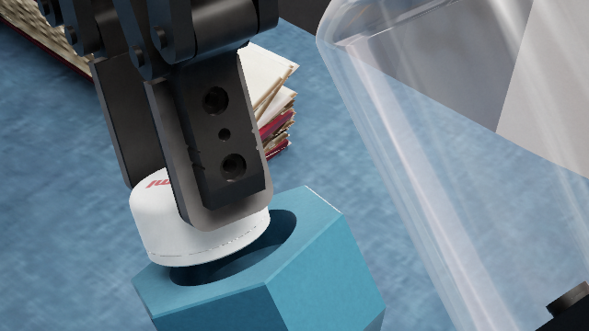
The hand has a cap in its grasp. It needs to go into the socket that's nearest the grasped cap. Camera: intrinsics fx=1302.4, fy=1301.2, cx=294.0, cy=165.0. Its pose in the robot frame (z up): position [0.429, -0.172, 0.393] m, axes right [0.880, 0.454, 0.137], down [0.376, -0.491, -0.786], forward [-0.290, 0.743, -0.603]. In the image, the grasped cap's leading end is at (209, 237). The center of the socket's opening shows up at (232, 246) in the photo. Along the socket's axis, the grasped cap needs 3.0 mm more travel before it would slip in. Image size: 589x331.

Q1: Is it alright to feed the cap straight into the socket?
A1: Not yet. Tilt the cap's back end 7.8 degrees left, pivoting on its leading end. Move the cap 4.2 mm right and 5.0 mm to the near side. Then guide it straight in.

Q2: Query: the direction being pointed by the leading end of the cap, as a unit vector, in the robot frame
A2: [0.49, -0.08, -0.87]

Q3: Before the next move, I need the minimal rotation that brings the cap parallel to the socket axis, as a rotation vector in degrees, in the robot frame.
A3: [4, -6, 3]

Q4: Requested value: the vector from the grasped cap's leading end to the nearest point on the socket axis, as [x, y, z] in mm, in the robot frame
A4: [5.2, -0.8, 3.8]

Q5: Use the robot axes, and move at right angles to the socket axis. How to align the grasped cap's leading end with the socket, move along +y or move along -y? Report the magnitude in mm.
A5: -y, 0.8 mm

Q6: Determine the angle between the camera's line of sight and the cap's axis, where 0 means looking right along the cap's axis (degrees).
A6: 69.6 degrees

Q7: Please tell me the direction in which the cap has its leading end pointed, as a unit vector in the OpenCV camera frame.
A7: [0.28, 0.91, 0.32]

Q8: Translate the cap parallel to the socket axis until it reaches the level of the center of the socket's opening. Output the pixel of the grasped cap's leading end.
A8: (214, 248)
